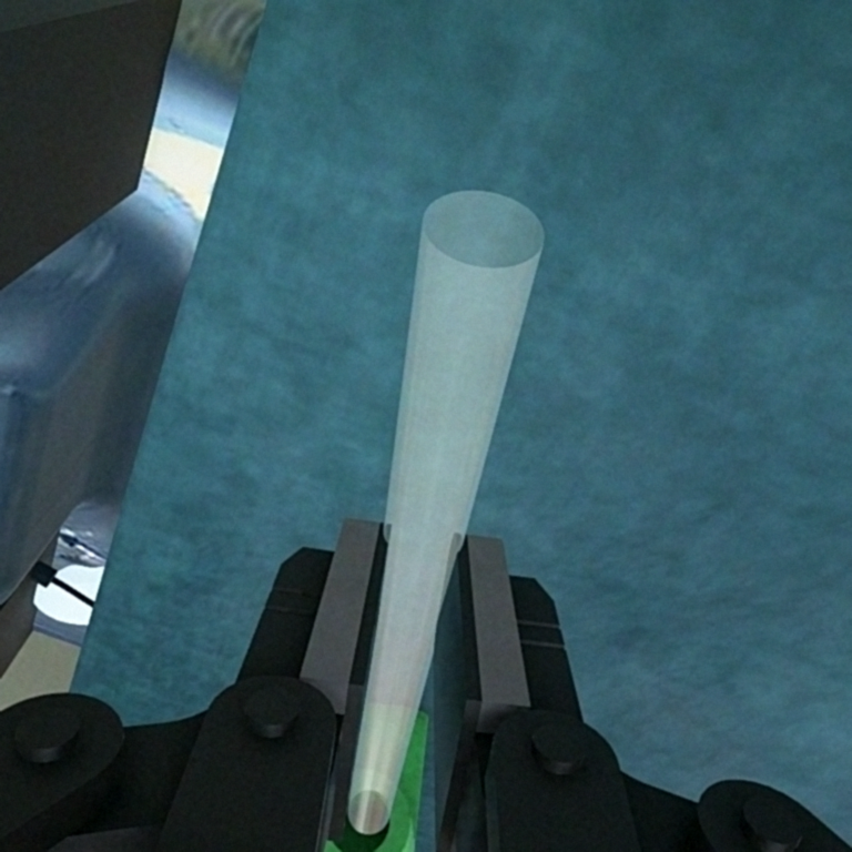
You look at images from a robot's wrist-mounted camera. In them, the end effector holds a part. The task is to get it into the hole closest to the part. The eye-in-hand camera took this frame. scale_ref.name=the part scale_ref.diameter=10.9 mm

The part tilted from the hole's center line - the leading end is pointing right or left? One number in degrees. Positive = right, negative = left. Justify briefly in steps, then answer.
Leading end at (369, 811)
50 mm back along its center line: (381, 748)
If it were straight, that would be at (351, 758)
The difference has a component of 29.6 px right
At about 4.6 px/mm, that's 29.6 / 4.6 = 6.4 mm
Its back end leans asin(6.4 / 50) = 7° that way, so its leading end points left
Final answer: -7

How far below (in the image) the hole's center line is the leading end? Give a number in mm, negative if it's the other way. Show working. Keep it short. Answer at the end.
Leading end at (369, 811), hole at (358, 821)
Gap along the axis ≈ 4.3 mm
Pushed straight in, it lands at (370, 815)
Its miss has a component of 6.3 px toward the top of the picture
Scale that way ≈ 4.05 px/mm
Offset = 6.3 / 4.05 = 1.6 mm
Final answer: -1.6

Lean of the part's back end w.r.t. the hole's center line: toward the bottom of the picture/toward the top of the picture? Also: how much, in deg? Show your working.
Leading end at (369, 811)
50 mm back along its center line: (381, 748)
If it were straight, that would be at (351, 758)
The difference has a component of 9.7 px toward the top of the picture
At about 4.77 px/mm, that's 9.7 / 4.77 = 2.0 mm
Its back end leans asin(2.0 / 50) = 2° that way, so its leading end points toward the bottom of the picture
Final answer: up, 2 deg

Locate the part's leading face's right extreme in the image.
(389, 812)

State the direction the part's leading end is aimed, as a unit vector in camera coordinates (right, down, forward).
[-0.11, 0.63, 0.77]

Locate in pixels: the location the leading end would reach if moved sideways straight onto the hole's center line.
(357, 818)
